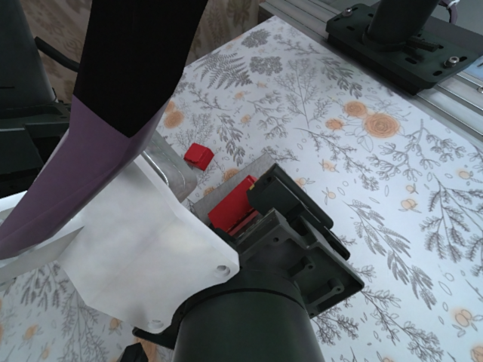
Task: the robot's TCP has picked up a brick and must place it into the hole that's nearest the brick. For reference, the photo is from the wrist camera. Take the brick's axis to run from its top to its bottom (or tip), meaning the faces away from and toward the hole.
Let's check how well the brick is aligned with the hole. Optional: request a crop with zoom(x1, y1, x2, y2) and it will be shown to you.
zoom(200, 130, 310, 240)
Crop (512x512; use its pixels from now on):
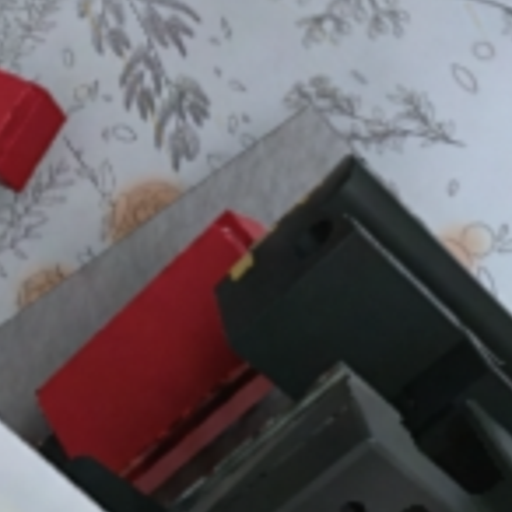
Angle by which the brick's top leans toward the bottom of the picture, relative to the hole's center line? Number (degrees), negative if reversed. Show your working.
Bottom at (202, 359)
20 mm back along its center line: (162, 359)
If it were straight, that would be at (184, 339)
The difference has a component of 18.1 px toward the bottom of the picture
At about 4.59 px/mm, that's 18.1 / 4.59 = 3.9 mm
Its top leans asin(3.9 / 20) = 11° that way, so its bottom points toward the top of the picture
Answer: 11
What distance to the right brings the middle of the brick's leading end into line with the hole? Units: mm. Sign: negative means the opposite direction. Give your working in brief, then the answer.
Bottom at (202, 359), hole at (213, 362)
Gap along the axis ≈ 12.8 mm
Pushed straight in, it lands at (212, 370)
Its miss has a component of 1.1 px to the left
Scale that way ≈ 3.87 px/mm
Offset = 1.1 / 3.87 = 0.3 mm
Answer: 0.3
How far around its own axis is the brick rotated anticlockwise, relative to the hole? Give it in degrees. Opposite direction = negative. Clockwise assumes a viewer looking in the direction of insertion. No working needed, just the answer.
1
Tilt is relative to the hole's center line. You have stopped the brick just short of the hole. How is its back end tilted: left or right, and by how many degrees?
Left, 14°
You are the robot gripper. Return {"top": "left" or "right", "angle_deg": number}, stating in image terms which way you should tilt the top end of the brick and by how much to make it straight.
{"top": "right", "angle_deg": 14}
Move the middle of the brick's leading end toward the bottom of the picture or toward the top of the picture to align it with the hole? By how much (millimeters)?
1.9 mm up
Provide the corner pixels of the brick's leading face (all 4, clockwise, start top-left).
(80, 389), (259, 221), (345, 325), (146, 495)
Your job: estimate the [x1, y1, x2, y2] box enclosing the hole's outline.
[78, 241, 357, 495]
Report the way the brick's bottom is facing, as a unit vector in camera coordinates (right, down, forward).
[0.44, 0.14, 0.89]
